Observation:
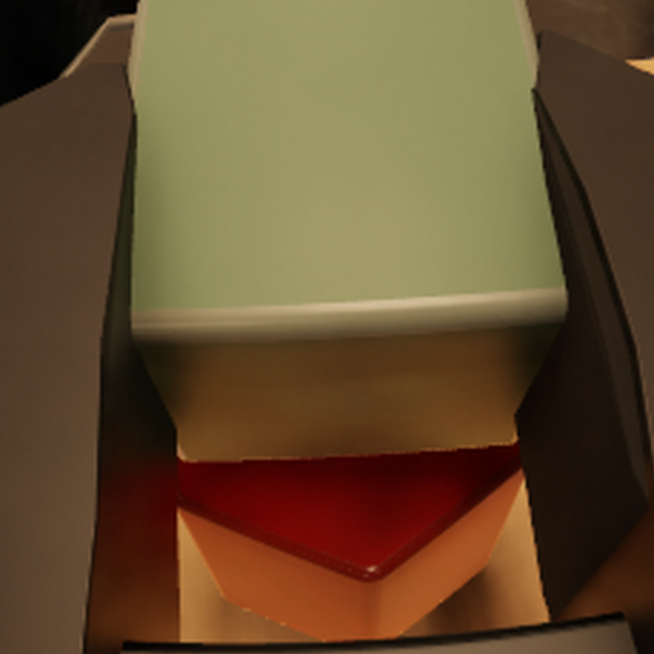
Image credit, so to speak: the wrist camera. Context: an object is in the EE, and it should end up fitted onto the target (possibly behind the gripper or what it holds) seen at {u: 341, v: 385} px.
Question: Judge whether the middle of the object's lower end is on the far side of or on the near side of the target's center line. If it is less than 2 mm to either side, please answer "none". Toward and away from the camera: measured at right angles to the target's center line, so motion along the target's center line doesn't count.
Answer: none
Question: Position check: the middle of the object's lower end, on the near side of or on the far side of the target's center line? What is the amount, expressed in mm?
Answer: Far side, 0.3 mm
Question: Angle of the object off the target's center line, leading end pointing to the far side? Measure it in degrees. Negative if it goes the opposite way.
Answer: 9.4
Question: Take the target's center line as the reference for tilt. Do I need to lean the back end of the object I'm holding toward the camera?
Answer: No.
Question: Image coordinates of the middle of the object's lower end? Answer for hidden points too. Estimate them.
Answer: (341, 308)
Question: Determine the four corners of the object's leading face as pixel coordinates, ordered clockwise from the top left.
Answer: (189, 185), (480, 169), (522, 446), (177, 465)
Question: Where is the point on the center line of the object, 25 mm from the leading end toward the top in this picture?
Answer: (330, 151)
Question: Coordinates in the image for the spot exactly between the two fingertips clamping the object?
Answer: (335, 163)
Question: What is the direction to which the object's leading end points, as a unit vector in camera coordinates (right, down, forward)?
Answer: [0.03, 0.62, 0.78]
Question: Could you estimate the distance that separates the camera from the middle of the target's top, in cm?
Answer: 9.4 cm
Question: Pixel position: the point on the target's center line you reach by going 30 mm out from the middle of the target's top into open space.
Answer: (326, 193)
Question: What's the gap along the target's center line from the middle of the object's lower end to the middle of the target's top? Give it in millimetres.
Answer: 13.6 mm
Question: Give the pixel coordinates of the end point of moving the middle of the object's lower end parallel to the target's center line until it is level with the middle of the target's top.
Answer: (346, 382)
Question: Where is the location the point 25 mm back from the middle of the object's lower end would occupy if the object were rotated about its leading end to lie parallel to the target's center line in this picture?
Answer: (329, 108)
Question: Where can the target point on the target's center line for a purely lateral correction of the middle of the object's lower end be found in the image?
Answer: (335, 312)
